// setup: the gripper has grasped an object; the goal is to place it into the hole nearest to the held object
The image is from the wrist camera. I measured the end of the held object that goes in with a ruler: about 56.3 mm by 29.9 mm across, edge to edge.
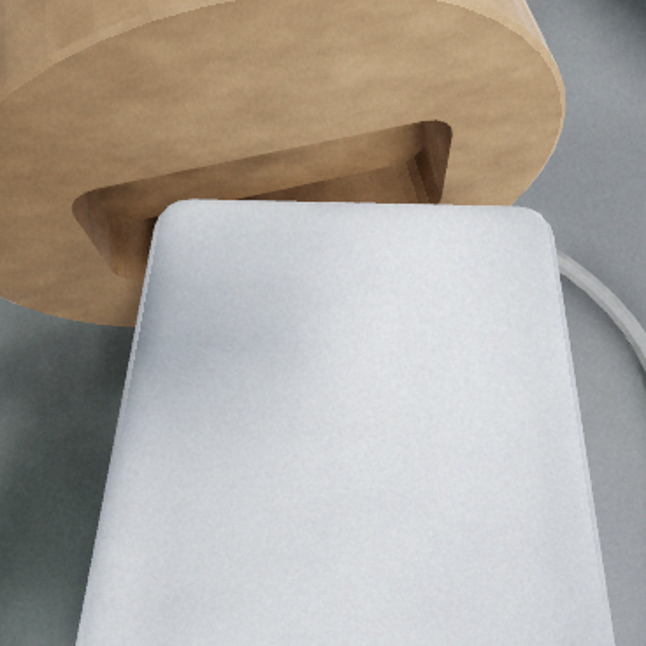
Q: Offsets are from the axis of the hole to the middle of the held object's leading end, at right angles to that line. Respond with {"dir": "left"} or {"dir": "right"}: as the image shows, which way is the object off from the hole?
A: {"dir": "right"}
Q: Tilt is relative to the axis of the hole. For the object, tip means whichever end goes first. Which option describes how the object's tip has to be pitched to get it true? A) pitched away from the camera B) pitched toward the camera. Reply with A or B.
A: B
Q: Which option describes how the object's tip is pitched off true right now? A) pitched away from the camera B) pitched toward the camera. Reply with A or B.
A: A
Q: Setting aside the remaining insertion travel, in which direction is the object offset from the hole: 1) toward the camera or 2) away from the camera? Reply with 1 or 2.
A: 1
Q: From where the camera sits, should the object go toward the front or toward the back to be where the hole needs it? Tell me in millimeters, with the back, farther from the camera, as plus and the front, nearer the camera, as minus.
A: +2.6 mm
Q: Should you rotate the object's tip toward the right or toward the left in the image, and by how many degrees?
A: Toward the left, 15°
